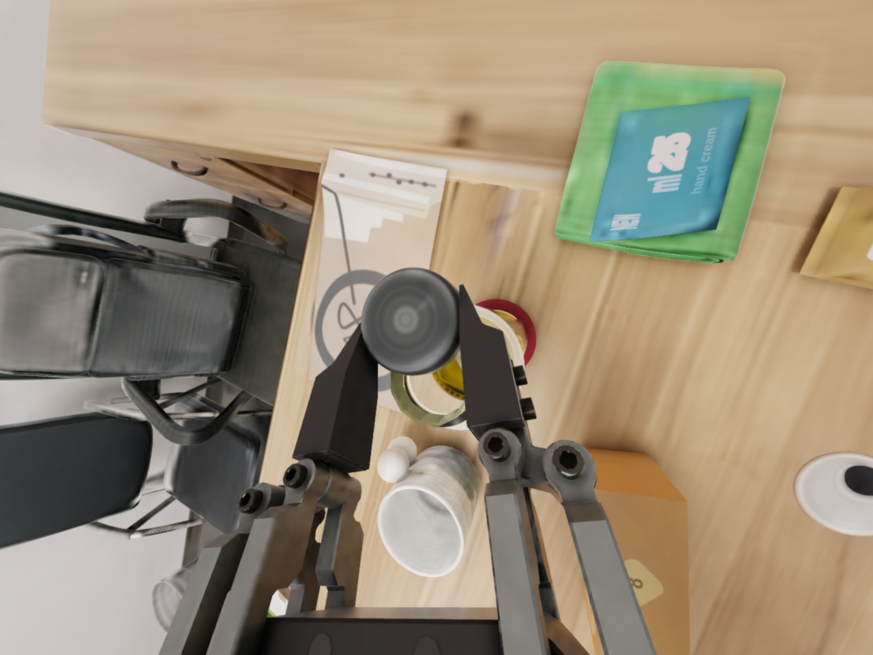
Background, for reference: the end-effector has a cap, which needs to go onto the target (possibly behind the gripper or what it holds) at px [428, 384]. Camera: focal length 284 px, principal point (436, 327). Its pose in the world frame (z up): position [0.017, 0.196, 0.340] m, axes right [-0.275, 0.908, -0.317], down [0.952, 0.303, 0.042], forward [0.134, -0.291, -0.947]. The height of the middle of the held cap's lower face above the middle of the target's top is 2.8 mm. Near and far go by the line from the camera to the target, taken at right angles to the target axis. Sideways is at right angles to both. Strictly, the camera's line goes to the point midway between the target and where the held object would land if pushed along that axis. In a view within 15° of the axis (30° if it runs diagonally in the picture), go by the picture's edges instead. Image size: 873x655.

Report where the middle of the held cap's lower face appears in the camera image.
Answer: (418, 323)
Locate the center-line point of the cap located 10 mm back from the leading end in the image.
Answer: (409, 320)
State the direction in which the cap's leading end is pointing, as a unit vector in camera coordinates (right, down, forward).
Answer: [0.29, 0.08, 0.95]
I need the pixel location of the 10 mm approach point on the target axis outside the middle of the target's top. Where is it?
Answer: (419, 390)
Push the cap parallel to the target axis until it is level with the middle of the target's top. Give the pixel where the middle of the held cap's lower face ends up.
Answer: (421, 323)
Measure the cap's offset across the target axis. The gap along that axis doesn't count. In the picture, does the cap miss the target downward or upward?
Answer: It misses upward in the picture.
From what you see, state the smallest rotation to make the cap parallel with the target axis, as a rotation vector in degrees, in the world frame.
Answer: [-1, 7, 0]
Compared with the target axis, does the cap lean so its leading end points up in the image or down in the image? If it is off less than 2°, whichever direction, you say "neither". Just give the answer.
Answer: down
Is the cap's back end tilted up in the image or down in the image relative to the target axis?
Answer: up
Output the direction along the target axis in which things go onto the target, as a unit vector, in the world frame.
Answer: [0.00, 0.00, -1.00]
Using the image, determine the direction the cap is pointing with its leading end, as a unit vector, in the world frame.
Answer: [0.12, 0.01, -0.99]
